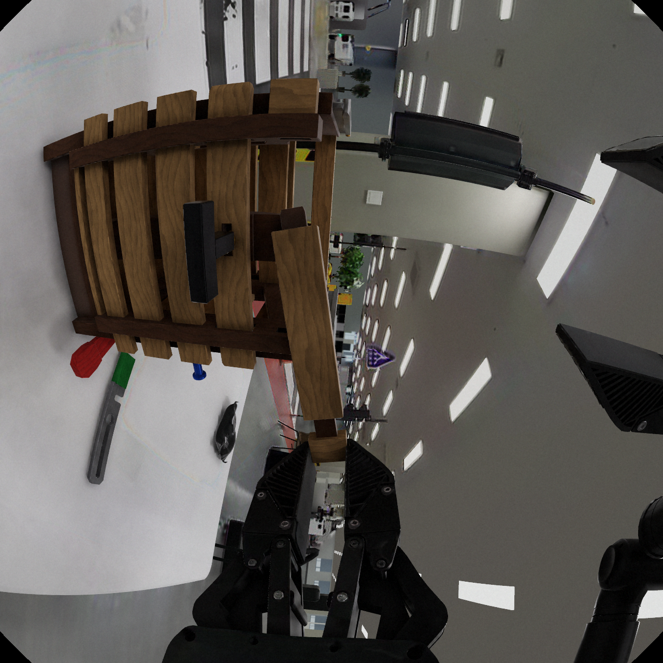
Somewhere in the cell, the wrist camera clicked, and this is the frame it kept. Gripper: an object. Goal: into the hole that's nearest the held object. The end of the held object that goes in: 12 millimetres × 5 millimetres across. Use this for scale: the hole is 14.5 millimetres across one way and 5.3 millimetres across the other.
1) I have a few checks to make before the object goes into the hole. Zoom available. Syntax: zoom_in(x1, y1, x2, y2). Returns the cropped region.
zoom_in(190, 120, 400, 330)
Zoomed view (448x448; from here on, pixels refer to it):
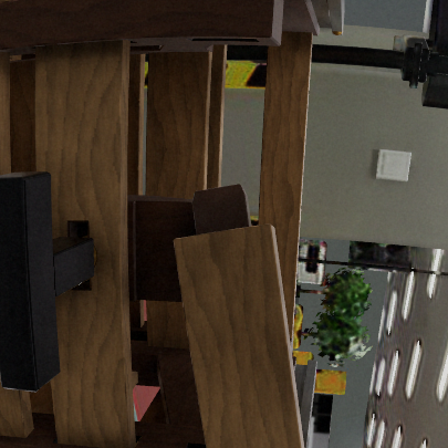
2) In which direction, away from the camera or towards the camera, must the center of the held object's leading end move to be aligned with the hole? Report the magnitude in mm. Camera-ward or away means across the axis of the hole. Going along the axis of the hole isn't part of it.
Unclear from this view: somewhere between 4.0 mm towards and 8.0 mm away. A closer look or another angle would help.
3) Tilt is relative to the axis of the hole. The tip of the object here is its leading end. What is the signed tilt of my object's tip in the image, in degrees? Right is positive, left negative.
-9°
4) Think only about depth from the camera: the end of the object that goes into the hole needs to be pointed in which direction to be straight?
Toward the camera
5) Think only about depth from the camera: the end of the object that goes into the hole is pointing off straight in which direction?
Away from the camera
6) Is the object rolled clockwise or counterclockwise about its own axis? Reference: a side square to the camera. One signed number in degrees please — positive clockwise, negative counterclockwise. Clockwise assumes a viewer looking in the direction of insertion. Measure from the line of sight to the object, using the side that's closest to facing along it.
-9
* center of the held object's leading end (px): [218, 188]
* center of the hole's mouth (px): [222, 39]
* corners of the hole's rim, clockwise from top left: [187, 38], [253, 39], [256, 41], [193, 40]
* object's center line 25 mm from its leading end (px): [233, 295]
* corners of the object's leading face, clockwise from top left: [191, 191], [241, 182], [244, 185], [195, 193]
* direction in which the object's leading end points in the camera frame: [-0.13, -0.95, -0.27]
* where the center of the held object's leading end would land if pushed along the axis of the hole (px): [225, 37]
